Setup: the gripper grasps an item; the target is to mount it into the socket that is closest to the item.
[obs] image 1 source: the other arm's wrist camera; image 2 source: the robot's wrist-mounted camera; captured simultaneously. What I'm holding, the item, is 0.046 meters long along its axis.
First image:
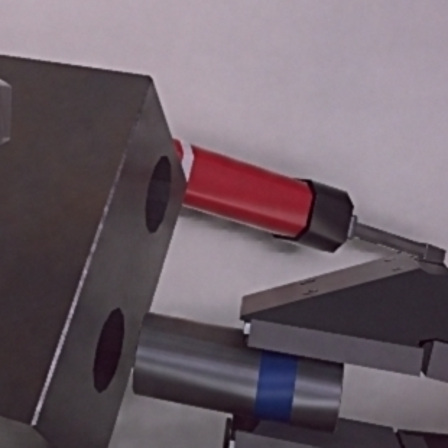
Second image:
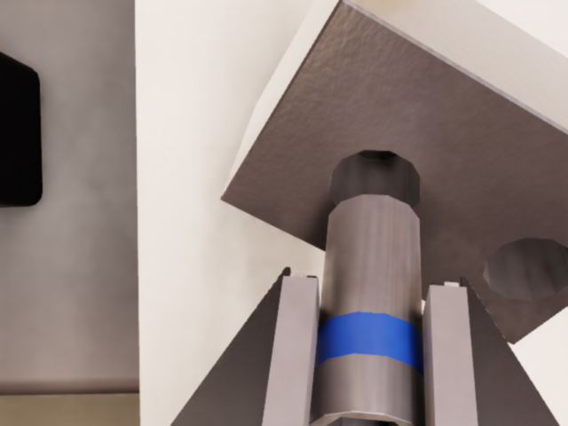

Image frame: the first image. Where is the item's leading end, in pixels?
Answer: (139, 352)
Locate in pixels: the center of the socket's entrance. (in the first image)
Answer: (109, 350)
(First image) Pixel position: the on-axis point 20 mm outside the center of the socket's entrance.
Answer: (190, 371)
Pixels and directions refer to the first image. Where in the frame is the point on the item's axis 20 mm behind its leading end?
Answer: (224, 368)
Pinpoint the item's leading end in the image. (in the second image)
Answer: (373, 223)
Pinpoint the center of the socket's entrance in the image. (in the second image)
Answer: (374, 188)
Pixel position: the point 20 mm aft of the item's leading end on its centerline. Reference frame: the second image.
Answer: (370, 302)
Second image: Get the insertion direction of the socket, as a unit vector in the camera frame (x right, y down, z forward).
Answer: [0.15, -0.64, 0.76]
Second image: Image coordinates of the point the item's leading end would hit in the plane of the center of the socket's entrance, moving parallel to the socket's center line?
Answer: (374, 205)
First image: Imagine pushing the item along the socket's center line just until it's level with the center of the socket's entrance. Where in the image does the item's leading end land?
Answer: (116, 346)
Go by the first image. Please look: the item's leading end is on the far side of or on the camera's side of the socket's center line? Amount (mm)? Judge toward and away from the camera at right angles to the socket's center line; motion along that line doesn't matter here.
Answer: 4.5 mm to the far side
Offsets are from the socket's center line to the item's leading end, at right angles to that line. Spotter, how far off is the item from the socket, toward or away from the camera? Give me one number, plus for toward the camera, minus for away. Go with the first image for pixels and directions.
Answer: -4.5 mm
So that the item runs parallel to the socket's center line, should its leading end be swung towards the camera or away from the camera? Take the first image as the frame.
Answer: Away
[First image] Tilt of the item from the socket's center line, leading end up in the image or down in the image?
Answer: Down
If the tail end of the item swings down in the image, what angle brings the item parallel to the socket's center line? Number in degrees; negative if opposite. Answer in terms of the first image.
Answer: 4
